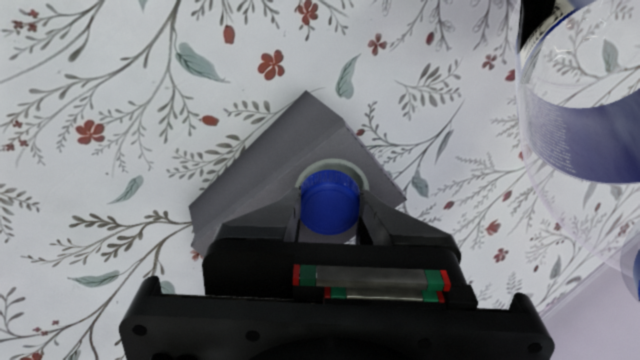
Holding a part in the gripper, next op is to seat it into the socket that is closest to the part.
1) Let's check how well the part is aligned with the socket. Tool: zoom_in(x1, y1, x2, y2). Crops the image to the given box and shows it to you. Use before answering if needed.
zoom_in(270, 120, 390, 240)
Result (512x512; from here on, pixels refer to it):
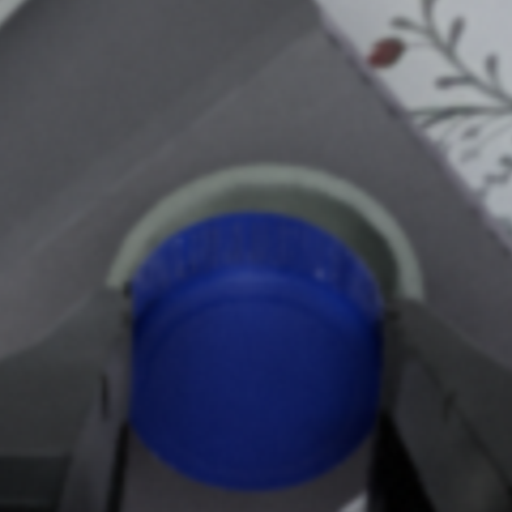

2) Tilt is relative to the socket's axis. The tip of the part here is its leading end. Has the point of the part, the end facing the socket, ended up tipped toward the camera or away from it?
Toward the camera

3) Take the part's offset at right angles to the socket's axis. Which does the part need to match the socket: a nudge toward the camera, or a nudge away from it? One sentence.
It needs a nudge away from the camera.

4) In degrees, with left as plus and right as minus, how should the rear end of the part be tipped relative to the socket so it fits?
-6°

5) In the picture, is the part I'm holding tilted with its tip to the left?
No

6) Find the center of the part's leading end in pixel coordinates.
(252, 327)

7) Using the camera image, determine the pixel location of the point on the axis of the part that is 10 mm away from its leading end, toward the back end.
(252, 376)

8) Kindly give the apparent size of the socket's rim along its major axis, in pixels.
285

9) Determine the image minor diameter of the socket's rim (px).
251

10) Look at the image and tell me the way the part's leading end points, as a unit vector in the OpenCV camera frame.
[0.02, -0.50, 0.87]

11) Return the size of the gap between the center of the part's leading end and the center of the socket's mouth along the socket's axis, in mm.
12.5

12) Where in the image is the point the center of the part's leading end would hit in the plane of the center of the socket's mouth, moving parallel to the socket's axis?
(244, 279)
